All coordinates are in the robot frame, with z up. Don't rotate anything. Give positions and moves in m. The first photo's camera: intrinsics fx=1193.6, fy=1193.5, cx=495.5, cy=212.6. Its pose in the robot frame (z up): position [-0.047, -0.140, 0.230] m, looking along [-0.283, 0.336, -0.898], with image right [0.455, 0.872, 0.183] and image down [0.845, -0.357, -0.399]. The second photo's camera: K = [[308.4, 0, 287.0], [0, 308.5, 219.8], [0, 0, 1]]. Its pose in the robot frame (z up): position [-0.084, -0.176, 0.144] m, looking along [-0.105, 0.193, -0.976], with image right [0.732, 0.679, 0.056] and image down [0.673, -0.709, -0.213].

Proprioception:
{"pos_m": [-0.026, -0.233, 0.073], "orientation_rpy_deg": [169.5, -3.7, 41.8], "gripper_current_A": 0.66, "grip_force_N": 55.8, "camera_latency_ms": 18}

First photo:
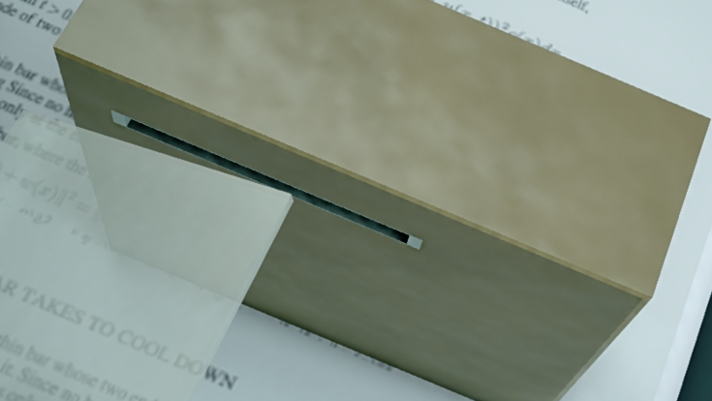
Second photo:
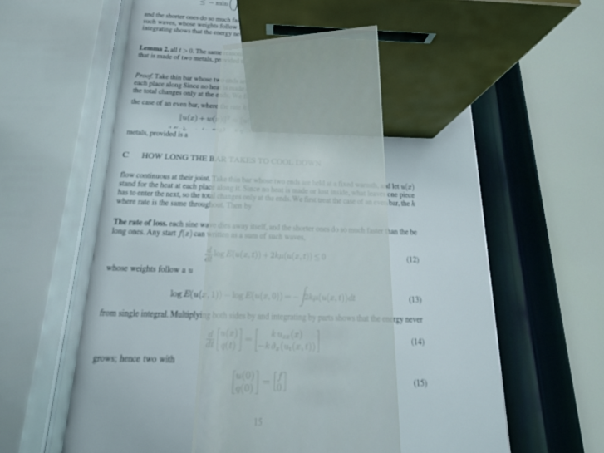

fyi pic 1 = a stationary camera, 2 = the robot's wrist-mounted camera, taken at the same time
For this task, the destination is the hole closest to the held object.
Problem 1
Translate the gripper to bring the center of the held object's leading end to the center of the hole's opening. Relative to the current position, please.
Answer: [0.009, 0.013, -0.001]
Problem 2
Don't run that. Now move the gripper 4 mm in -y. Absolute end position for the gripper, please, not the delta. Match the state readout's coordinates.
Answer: [-0.026, -0.237, 0.073]
